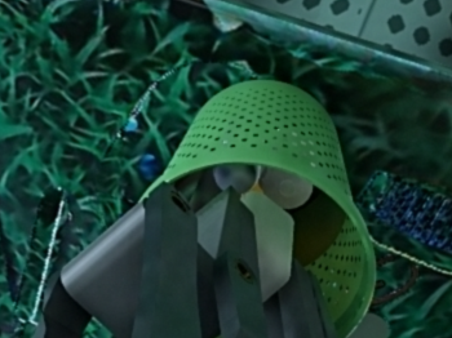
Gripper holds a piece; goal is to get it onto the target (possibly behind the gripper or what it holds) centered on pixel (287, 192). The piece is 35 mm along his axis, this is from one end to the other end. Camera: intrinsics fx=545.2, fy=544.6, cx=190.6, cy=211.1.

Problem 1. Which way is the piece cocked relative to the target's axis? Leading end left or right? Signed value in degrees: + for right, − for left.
1
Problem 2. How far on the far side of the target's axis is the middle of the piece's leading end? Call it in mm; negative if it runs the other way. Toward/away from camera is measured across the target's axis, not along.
-0.7
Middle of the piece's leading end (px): (258, 221)
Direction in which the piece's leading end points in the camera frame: [0.19, -0.47, 0.86]
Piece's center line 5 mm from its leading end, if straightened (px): (257, 228)
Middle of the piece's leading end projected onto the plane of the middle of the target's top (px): (262, 188)
